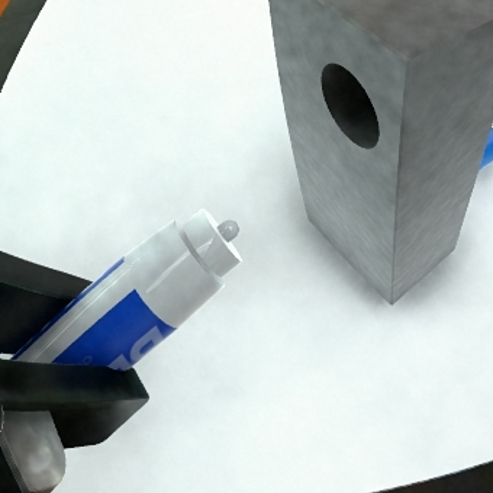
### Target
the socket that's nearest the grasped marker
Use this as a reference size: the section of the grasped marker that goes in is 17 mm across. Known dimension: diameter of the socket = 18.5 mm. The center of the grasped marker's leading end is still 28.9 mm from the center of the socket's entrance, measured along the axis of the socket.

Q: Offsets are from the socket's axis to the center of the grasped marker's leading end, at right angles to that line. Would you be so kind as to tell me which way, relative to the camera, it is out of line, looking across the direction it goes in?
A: Away from the camera
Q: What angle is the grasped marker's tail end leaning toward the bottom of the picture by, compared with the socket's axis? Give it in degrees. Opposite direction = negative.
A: 3.3
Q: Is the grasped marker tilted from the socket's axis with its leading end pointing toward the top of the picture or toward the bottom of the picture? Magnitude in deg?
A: Up, 3.3°
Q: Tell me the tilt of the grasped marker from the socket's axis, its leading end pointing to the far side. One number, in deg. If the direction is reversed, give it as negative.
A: -8.0
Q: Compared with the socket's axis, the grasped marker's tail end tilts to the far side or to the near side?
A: Far side
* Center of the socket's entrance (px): [348, 107]
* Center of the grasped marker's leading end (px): [237, 223]
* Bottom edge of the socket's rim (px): [372, 148]
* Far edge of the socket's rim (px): [333, 118]
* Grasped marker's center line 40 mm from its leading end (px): [93, 340]
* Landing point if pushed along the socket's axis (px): [351, 148]
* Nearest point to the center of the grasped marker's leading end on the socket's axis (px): [218, 185]
